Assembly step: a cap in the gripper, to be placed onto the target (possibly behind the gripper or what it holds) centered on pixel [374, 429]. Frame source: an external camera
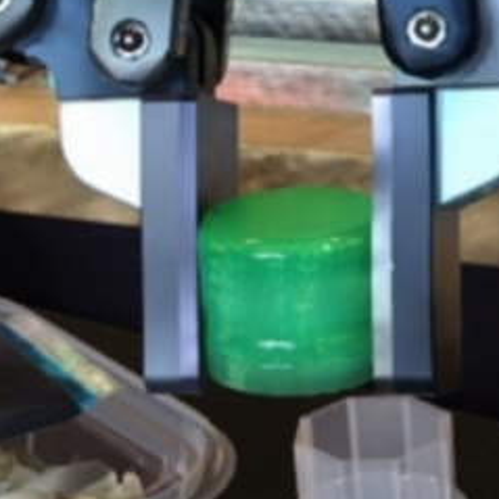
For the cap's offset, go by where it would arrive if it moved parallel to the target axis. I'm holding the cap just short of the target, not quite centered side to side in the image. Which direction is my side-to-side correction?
Rightward.
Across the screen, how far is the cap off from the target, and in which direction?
8 mm to the left
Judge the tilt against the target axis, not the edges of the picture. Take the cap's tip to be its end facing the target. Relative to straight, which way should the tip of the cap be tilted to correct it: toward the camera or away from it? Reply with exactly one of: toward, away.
away
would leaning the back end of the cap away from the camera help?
no
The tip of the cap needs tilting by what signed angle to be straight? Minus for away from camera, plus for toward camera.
-3.9°
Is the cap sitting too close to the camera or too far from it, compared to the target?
Too far
